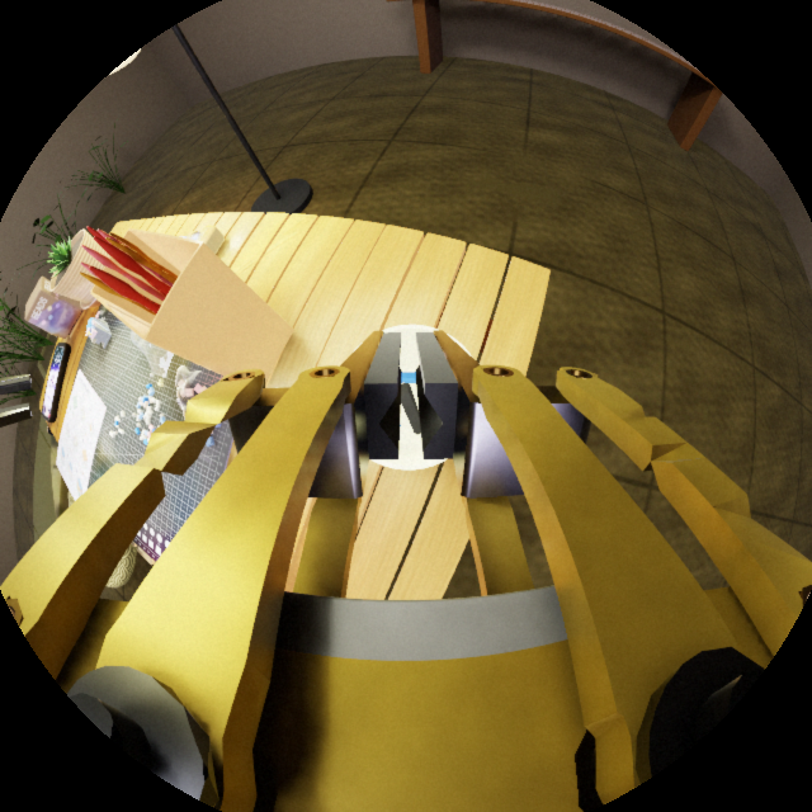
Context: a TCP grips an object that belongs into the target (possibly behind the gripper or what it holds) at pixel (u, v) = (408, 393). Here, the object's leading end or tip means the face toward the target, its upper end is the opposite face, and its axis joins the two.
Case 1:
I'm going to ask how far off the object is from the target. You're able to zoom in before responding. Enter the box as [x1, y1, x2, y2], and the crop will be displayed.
[310, 260, 630, 580]
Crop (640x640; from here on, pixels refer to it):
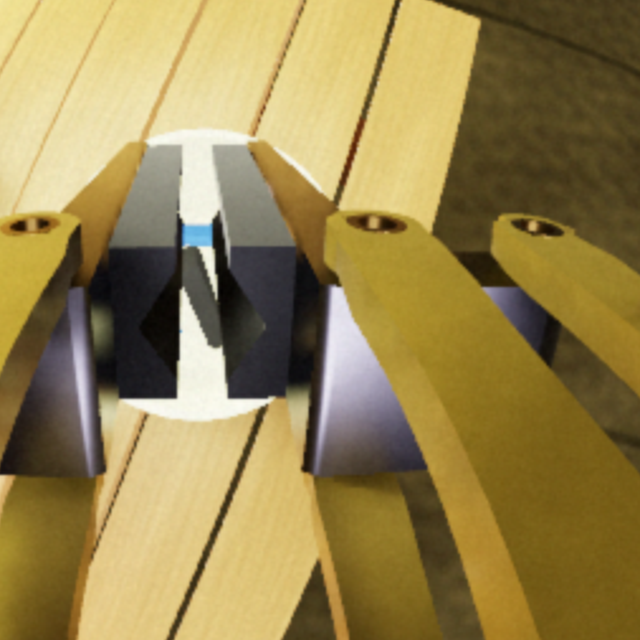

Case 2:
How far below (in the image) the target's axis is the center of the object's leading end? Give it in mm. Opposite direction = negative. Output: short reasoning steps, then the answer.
Leading end at (197, 237), target at (196, 267)
Gap along the axis ≈ 55.8 mm
Pushed straight in, it lands at (214, 283)
Its miss has a component of 17.0 px toward the bottom of the picture
Scale that way ≈ 3.11 px/mm
Offset = 17.0 / 3.11 = 5.5 mm
=> 5.5
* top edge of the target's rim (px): (196, 137)
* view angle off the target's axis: 14°
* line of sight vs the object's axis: 15°
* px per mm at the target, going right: 3.1
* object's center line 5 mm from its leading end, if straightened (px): (195, 231)
